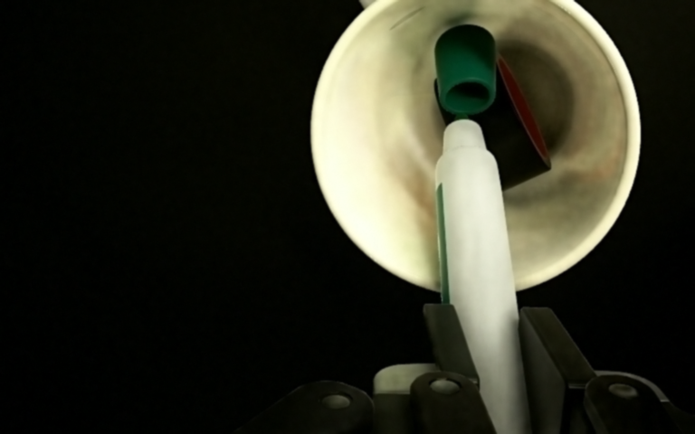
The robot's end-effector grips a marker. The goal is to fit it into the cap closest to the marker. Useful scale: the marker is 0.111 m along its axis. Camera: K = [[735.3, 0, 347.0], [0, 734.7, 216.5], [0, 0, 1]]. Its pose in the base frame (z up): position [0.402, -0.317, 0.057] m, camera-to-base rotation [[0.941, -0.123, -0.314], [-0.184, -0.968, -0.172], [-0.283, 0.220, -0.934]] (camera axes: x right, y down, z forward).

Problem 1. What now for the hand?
Swing the marker's tail end 3° to the left and 5° further from the camera, pivoting on its leading end. Shift the marker 1.9 mm to the right and 3.9 mm nearer to the camera. Then push it straight in.
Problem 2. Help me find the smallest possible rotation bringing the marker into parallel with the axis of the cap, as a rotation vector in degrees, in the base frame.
[4, -3, -3]
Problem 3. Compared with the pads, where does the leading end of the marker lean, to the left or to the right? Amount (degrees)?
1° right
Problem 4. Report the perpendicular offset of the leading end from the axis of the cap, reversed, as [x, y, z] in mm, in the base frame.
[2.6, 2.5, 2.3]
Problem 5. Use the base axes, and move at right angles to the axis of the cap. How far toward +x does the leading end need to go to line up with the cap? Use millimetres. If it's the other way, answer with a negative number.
2.6
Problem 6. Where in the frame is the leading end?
(461, 116)
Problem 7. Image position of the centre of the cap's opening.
(467, 97)
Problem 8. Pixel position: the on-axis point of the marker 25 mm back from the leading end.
(466, 176)
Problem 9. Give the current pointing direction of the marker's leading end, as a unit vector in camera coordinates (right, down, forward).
[0.04, -0.76, 0.64]
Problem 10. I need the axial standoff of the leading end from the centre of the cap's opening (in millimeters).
3.8
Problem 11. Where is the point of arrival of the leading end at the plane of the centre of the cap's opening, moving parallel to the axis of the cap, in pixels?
(461, 107)
